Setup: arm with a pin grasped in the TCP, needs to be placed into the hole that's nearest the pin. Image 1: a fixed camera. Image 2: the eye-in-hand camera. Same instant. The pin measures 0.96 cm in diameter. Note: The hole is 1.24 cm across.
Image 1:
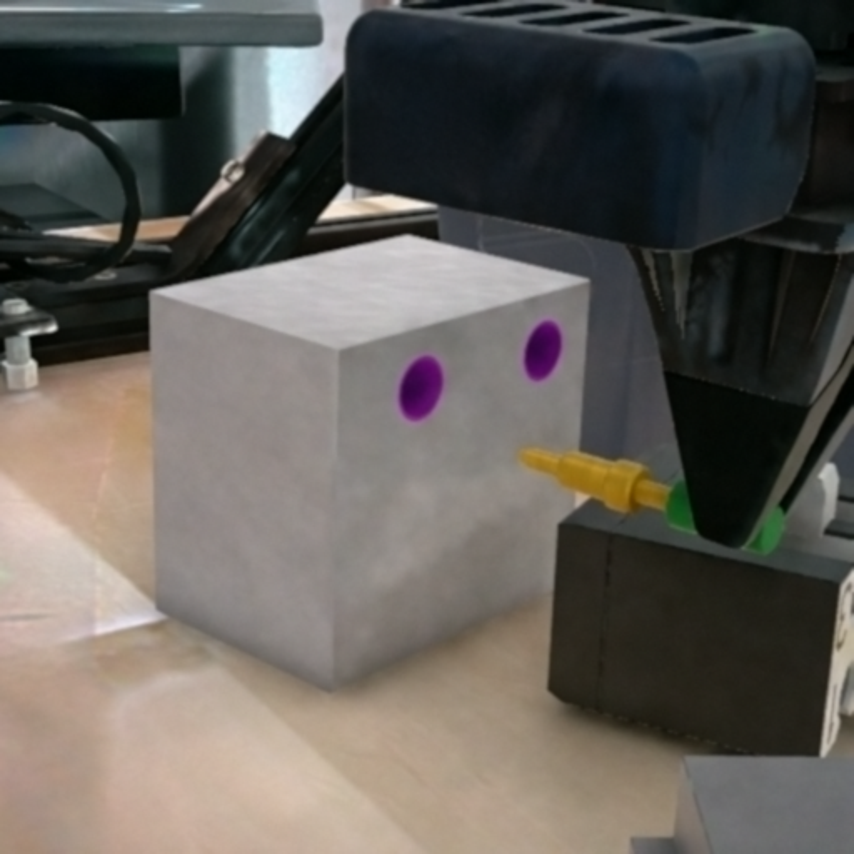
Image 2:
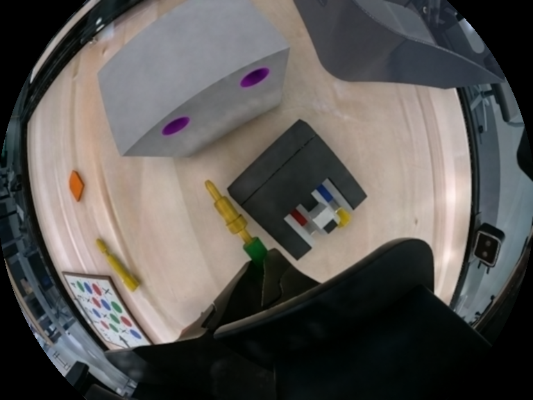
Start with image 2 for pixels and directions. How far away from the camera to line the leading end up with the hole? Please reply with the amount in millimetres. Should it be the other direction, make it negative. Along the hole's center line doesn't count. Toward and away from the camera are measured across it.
-6.8
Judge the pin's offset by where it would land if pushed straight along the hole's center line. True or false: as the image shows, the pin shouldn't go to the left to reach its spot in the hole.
False
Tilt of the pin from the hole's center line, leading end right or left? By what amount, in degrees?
left, 4.5°
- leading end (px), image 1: (520, 455)
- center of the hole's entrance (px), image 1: (421, 388)
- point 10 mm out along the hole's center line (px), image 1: (457, 400)
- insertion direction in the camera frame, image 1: [-0.74, -0.25, 0.63]
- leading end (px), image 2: (206, 180)
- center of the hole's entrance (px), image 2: (175, 126)
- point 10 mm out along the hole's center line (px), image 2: (184, 144)
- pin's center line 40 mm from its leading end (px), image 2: (254, 248)
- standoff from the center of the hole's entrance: 28.6 mm
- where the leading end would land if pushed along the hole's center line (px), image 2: (179, 130)
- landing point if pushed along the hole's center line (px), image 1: (414, 420)
